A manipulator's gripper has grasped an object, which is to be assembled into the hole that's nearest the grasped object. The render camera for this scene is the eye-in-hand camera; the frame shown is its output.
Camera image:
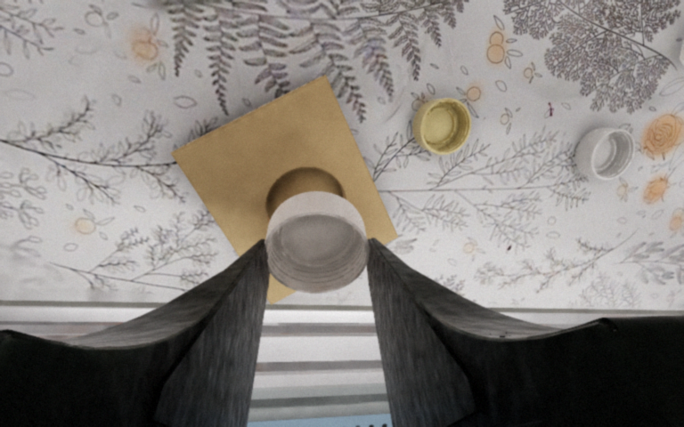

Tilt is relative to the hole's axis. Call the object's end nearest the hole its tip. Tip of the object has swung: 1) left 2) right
2

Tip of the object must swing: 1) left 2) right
1

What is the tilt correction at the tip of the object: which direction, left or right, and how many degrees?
Left, 13°

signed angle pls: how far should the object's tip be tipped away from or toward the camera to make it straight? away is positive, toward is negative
+12°
